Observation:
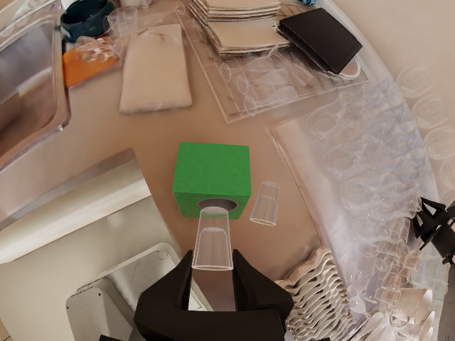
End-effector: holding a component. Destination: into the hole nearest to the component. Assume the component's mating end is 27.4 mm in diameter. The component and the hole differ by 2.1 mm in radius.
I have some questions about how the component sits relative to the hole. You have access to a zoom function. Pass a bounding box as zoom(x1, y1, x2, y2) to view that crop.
zoom(150, 190, 250, 290)
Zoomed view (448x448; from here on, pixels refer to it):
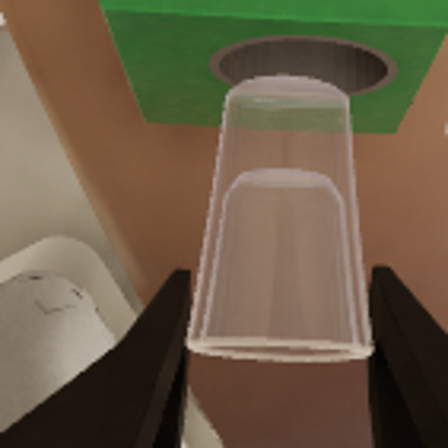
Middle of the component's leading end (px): (287, 97)
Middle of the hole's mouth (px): (303, 70)
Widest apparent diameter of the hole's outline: 168 px
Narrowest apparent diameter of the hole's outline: 57 px
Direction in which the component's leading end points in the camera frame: [0.01, -0.84, 0.54]
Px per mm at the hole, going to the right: 5.3
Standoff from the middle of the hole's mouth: 1.6 mm
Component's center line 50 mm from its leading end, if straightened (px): (280, 349)
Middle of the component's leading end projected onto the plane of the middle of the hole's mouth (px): (288, 89)
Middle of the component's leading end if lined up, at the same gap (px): (303, 78)
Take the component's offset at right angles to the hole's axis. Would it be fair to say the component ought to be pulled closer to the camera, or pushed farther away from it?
pulled
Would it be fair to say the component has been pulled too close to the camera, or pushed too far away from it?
pushed
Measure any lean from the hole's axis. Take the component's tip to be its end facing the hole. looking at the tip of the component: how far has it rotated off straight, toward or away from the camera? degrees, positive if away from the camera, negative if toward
+3°
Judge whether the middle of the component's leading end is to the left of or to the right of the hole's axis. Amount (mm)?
Left, 2.8 mm
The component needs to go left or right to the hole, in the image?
Right
